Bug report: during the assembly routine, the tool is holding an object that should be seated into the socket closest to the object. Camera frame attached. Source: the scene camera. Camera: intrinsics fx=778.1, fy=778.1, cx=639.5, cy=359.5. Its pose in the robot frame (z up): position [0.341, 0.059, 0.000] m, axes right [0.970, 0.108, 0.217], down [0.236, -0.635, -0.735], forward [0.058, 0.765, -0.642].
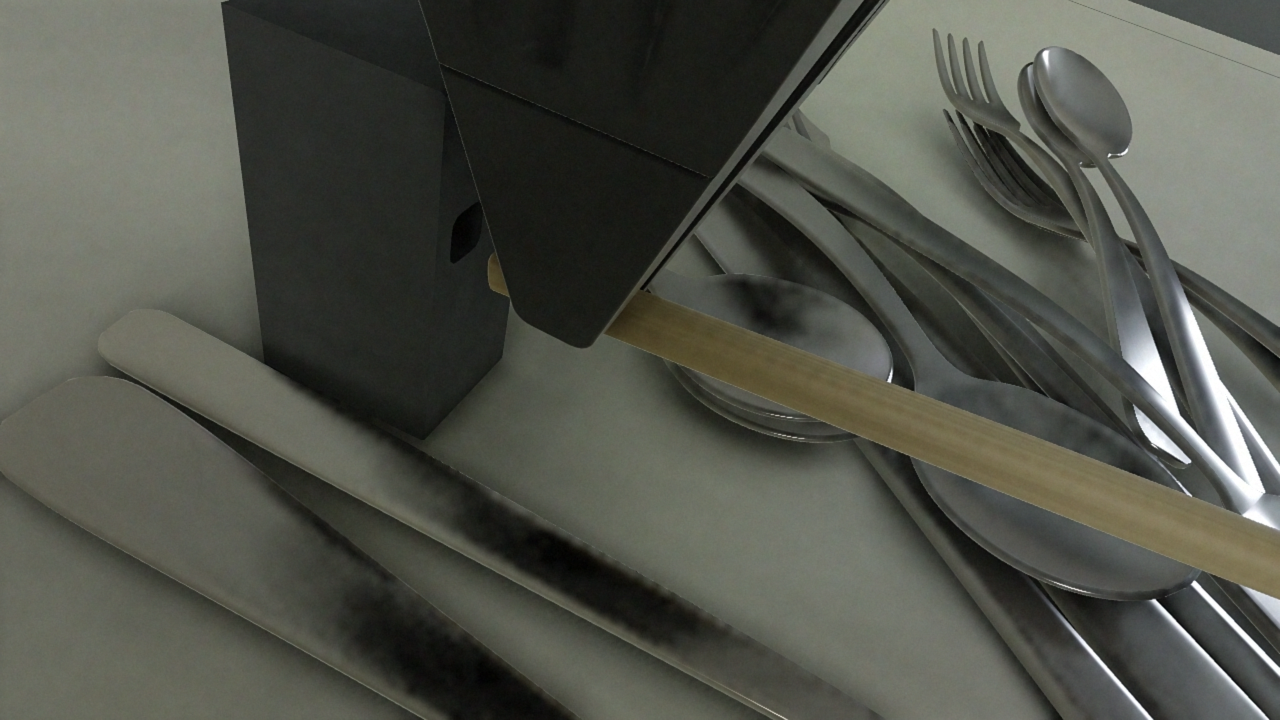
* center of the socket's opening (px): [467, 232]
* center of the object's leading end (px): [498, 264]
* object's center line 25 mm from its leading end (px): [667, 329]
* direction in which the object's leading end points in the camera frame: [-0.89, -0.36, 0.29]
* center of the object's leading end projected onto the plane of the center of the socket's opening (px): [451, 243]
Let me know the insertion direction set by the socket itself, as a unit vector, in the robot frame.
[-0.96, 0.28, 0.00]
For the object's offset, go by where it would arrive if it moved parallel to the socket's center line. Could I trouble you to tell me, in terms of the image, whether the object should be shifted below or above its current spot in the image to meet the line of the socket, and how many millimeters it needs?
Above, 2 mm
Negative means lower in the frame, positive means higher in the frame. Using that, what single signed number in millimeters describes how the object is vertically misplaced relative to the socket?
-2 mm
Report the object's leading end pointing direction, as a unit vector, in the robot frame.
[-0.93, 0.35, -0.11]
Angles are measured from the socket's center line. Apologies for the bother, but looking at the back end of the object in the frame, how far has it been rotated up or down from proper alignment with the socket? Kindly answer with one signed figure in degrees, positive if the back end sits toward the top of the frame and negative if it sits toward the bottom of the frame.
+3°
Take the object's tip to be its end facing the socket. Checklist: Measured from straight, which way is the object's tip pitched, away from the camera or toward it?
The tip is pitched 7° away from the camera.
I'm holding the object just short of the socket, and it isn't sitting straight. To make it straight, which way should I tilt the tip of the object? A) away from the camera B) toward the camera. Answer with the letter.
B
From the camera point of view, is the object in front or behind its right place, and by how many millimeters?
In front, 3 mm
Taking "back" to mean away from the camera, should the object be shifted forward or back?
back
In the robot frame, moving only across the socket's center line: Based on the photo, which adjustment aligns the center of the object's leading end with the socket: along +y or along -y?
+y
